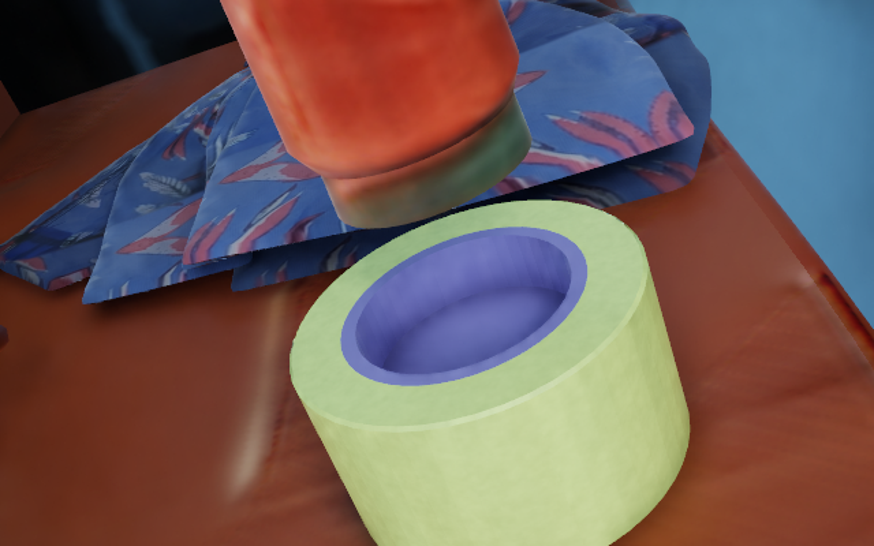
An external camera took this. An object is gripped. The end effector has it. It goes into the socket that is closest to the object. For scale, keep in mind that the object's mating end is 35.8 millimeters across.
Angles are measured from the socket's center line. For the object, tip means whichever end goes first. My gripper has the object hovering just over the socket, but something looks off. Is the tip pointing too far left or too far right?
Too far right.

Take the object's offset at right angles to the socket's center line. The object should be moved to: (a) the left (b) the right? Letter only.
a

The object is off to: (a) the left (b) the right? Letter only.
b

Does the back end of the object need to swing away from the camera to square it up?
No

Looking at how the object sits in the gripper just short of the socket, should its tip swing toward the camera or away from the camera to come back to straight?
Its tip should swing 3° away from the camera.

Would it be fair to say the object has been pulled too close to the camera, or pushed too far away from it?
pulled
